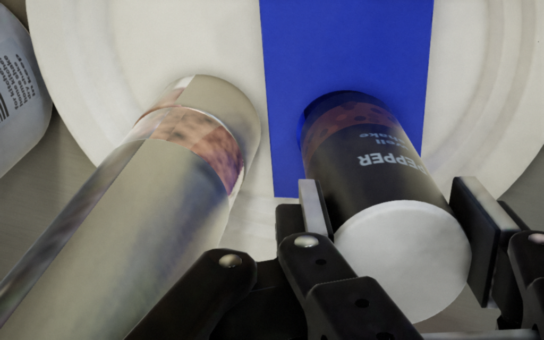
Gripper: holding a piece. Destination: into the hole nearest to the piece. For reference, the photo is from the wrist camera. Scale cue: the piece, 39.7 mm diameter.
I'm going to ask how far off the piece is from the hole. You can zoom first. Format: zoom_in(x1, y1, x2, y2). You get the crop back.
zoom_in(200, 10, 530, 340)
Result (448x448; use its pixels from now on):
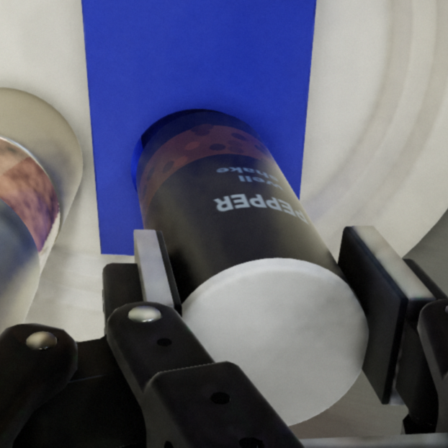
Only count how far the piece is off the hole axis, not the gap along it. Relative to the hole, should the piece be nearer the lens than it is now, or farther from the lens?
Farther
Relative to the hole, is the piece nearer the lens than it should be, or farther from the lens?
Nearer
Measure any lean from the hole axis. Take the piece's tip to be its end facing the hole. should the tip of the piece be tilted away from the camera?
no
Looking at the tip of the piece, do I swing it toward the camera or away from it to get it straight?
Toward
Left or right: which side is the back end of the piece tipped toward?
Right
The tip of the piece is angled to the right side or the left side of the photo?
It is angled to the left side.
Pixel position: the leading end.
[202, 174]
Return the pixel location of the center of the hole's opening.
[199, 172]
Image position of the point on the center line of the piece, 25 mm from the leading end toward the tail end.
[216, 212]
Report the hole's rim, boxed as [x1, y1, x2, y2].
[131, 108, 269, 230]
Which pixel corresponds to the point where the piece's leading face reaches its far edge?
[195, 234]
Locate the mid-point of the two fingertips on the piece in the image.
[246, 266]
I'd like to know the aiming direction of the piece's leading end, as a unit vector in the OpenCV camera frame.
[-0.03, -0.45, 0.89]
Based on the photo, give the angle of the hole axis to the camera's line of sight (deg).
29.2
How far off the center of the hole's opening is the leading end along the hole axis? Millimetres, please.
7.4 mm
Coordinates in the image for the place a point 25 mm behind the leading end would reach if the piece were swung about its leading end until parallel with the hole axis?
[196, 220]
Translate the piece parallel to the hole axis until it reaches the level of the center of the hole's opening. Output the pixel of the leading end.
[204, 163]
